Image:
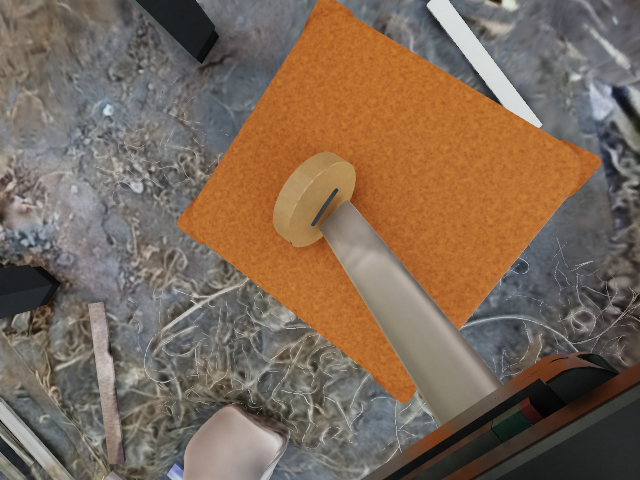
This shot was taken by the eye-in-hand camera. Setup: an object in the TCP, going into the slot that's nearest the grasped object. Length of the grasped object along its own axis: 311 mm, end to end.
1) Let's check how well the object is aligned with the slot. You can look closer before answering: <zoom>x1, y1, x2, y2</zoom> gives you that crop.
<zoom>270, 130, 450, 310</zoom>
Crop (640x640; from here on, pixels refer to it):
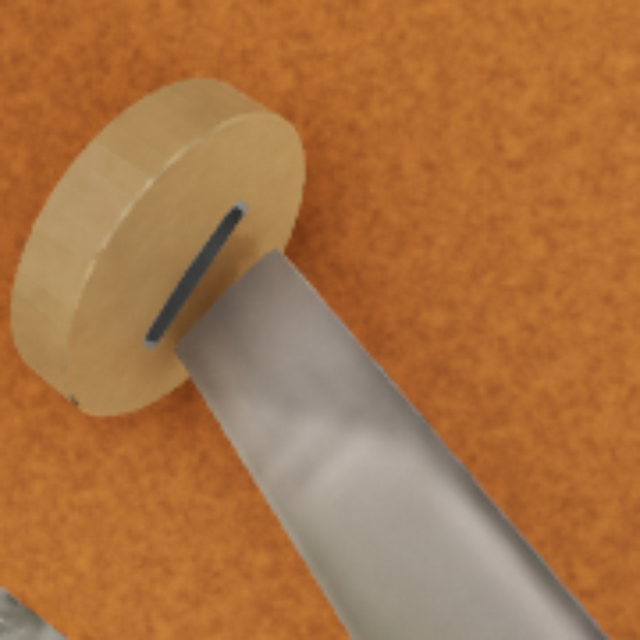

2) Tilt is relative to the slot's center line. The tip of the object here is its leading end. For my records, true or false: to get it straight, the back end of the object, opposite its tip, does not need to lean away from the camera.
False

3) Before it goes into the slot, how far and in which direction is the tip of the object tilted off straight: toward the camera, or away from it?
26° away from the camera

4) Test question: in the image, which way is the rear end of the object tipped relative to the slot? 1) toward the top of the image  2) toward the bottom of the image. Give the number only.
2

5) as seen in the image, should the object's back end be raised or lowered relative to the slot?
it should be raised.

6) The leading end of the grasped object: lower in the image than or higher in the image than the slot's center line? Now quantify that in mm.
Lower, 0.4 mm

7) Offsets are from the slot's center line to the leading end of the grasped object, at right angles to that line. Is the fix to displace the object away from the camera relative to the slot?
No

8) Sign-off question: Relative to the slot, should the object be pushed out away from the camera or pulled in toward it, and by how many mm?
In toward the camera, 11.3 mm

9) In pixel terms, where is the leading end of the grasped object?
(227, 302)

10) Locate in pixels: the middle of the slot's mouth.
(193, 275)

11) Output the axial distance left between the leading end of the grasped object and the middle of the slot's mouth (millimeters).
3.9 mm

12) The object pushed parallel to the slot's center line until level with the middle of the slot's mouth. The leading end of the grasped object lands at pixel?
(212, 292)

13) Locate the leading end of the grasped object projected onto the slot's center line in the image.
(208, 286)

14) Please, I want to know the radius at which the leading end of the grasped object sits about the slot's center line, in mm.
11.3 mm
